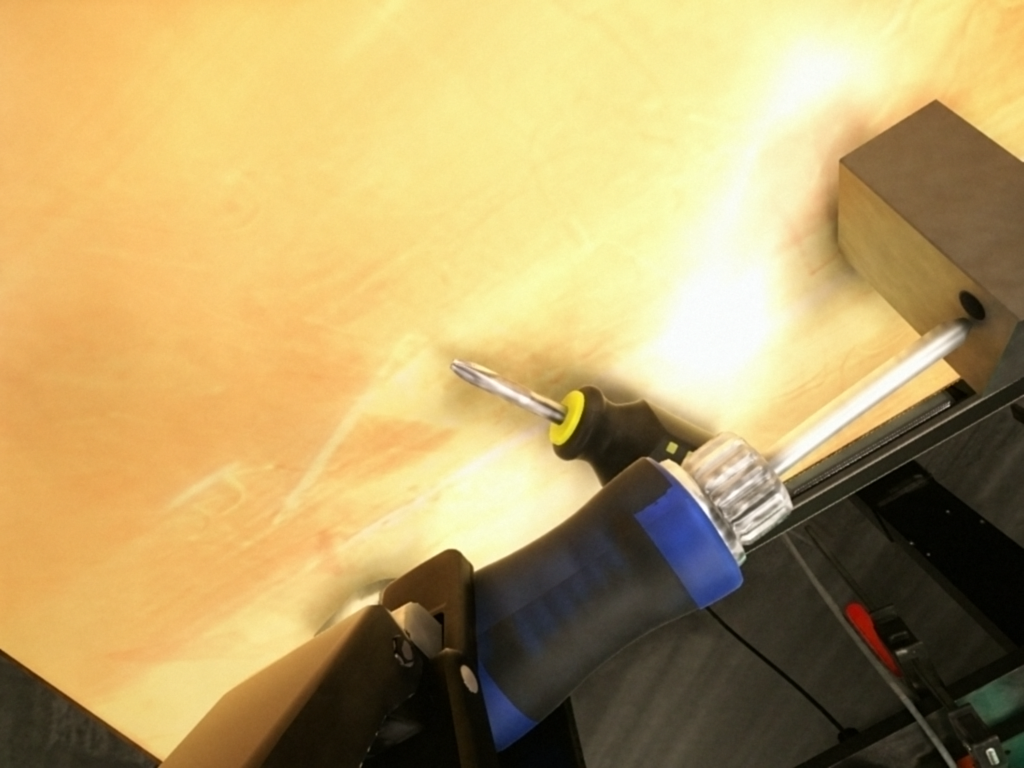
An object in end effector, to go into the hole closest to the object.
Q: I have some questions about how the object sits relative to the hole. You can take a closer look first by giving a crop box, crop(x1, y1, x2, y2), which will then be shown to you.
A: crop(824, 250, 1024, 450)
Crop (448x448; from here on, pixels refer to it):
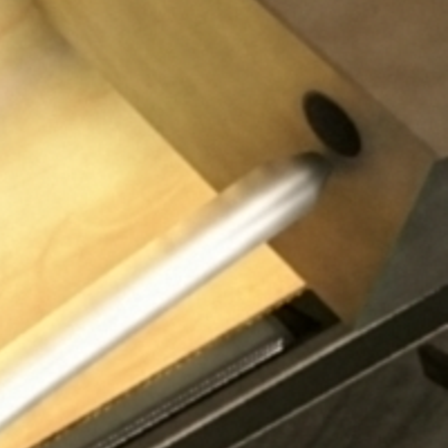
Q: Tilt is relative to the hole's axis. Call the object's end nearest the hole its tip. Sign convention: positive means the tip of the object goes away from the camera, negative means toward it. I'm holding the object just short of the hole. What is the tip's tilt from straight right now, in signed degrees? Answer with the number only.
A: 7.1
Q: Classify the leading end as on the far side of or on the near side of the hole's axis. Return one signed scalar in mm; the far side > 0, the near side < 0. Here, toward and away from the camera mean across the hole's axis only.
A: 6.4
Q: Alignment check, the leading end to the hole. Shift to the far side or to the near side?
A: Near side
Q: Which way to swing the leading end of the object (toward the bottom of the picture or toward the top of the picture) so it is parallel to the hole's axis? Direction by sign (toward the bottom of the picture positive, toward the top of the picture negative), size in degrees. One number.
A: 5.5
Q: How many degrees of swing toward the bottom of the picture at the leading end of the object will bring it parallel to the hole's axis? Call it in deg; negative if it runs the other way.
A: 5.5
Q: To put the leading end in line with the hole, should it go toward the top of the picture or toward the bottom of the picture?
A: Up
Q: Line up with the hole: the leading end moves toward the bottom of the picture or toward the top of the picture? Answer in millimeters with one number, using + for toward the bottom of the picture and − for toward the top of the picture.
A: -2.5
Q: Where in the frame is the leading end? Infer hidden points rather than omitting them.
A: [319, 163]
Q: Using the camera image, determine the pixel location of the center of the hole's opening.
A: [332, 126]
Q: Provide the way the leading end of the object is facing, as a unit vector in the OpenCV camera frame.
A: [0.82, -0.58, -0.02]
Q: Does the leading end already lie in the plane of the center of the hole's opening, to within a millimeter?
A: Yes
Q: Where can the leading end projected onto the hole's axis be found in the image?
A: [329, 128]
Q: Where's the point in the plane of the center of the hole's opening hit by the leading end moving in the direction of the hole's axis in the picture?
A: [322, 161]
